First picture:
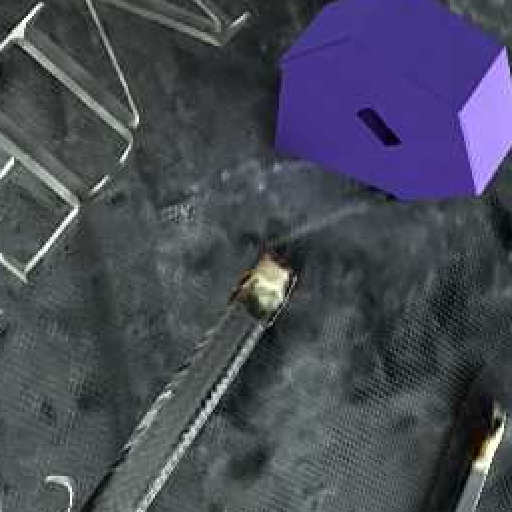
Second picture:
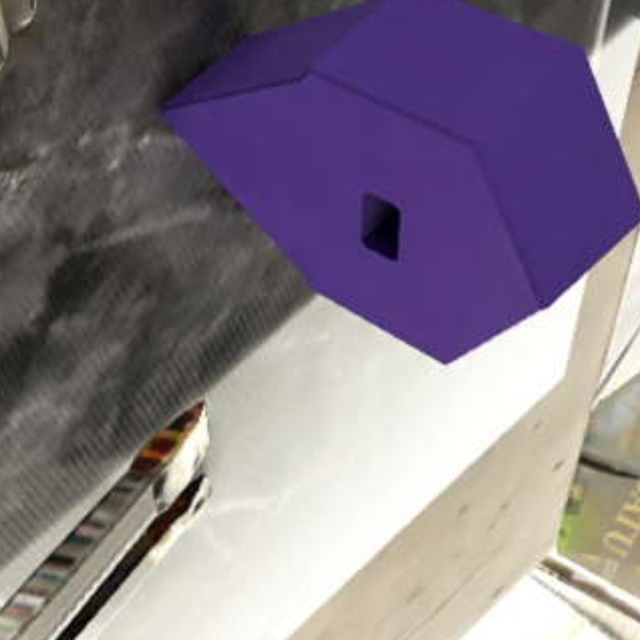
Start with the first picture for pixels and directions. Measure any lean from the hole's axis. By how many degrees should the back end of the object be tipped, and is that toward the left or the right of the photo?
2°, toward the left.

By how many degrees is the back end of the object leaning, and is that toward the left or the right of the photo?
2°, toward the right.

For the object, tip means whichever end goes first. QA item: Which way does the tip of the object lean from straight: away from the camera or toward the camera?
The tip leans 9° away from the camera.

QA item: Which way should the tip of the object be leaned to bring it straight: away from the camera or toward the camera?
The tip should be leaned 9° toward the camera.

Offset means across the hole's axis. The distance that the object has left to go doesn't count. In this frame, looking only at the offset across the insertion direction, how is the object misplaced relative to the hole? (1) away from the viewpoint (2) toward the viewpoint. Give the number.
2

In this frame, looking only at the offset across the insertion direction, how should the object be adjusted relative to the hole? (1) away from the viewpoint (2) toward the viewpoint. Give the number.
1
